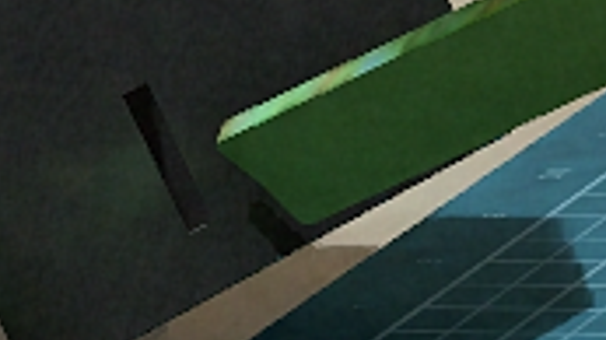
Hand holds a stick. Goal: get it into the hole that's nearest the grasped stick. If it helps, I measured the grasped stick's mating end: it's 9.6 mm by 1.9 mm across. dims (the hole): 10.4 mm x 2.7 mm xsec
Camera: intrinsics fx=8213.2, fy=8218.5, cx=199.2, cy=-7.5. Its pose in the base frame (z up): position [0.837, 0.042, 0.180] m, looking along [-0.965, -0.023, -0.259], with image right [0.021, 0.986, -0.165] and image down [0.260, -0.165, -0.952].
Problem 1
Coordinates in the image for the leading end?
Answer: (260,176)
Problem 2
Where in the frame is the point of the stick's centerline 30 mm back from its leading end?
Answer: (564,35)
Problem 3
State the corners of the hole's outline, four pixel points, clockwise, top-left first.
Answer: (122,94), (147,82), (214,221), (189,234)
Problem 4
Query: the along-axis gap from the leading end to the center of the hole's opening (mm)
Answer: 2 mm
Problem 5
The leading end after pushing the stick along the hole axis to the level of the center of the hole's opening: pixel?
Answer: (244,183)
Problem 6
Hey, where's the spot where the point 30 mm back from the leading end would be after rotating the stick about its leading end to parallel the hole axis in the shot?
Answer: (570,41)
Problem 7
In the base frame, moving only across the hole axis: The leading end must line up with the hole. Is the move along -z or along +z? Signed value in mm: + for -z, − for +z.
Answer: -4
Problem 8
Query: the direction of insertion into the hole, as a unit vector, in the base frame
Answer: [-0.59, -0.73, -0.36]
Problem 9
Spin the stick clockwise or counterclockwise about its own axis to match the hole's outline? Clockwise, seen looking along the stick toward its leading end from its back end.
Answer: Clockwise
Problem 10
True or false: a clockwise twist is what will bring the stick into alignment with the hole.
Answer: True
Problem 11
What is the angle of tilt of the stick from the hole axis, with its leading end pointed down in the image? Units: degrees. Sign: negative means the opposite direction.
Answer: 1
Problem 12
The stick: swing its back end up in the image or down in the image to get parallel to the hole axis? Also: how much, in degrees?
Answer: Down, 1°
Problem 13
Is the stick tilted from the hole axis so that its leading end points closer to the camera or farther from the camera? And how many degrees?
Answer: Farther, 1°
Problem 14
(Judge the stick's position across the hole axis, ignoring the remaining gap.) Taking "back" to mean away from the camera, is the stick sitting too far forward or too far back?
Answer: too far back
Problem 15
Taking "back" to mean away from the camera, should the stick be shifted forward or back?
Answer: forward
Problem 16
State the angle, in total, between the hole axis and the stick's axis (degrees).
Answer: 1°
